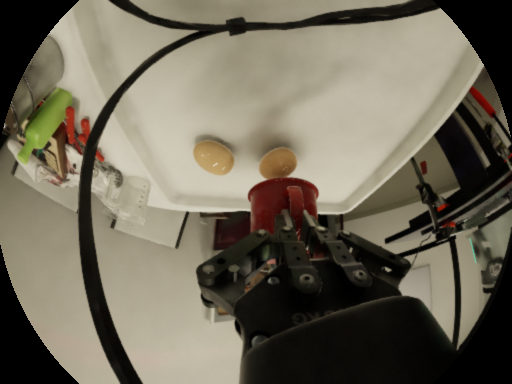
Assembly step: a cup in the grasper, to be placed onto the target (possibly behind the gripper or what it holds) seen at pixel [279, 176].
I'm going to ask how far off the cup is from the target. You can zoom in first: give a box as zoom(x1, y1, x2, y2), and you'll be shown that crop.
zoom(220, 140, 330, 250)
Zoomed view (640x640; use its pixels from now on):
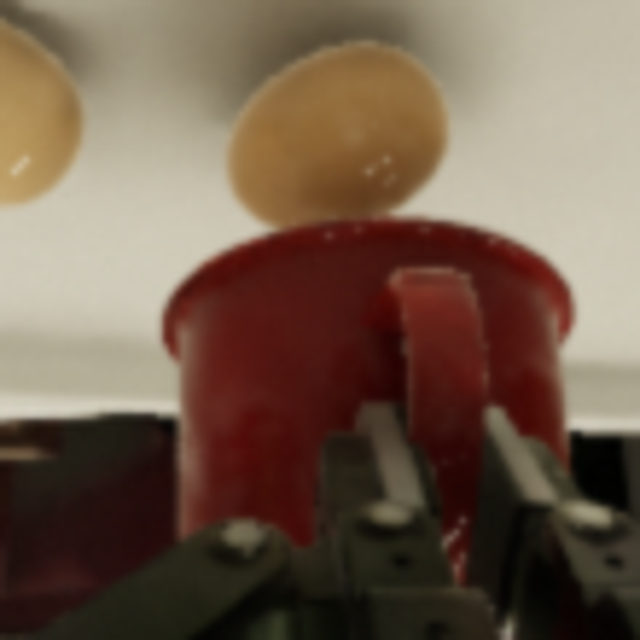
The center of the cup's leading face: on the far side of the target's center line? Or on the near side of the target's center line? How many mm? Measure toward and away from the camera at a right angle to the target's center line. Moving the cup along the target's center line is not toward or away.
Can't tell exactly from this view: probably between 6.0 mm to the near side and 6.0 mm to the far side. I'd look again from closer, or from another side.
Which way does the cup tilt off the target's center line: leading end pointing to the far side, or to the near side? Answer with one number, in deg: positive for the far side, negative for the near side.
1
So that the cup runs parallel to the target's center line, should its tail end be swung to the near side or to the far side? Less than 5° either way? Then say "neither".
neither
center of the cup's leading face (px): [366, 322]
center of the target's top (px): [347, 211]
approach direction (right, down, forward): [0.02, -0.88, 0.47]
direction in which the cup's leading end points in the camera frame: [0.02, -0.88, 0.48]
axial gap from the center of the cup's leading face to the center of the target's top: 30.9 mm
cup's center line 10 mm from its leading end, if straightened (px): [368, 362]
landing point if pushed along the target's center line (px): [360, 206]
